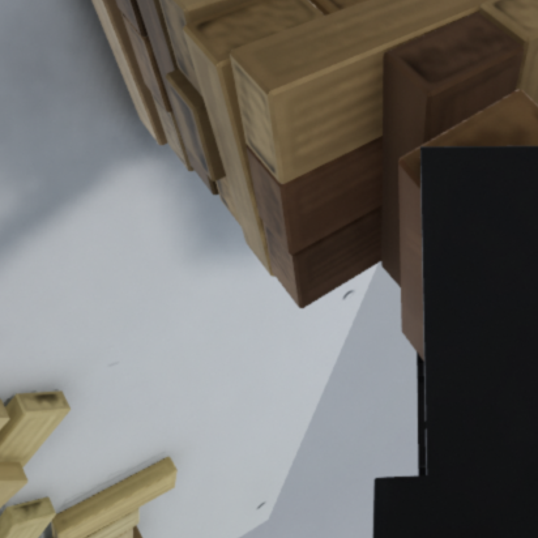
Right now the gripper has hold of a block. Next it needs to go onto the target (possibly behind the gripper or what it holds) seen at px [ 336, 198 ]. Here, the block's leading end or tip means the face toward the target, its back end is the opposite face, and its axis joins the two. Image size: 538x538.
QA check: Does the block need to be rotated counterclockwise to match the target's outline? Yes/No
No
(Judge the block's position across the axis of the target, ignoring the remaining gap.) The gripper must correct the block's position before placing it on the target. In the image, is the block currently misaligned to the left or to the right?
To the right
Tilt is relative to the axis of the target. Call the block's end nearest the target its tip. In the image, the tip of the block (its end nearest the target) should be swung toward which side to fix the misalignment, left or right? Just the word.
left
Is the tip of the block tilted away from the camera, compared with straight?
No
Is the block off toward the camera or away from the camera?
toward the camera
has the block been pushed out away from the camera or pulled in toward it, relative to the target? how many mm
pulled in toward the camera, 2.6 mm
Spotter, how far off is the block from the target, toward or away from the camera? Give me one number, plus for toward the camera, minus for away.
+2.6 mm
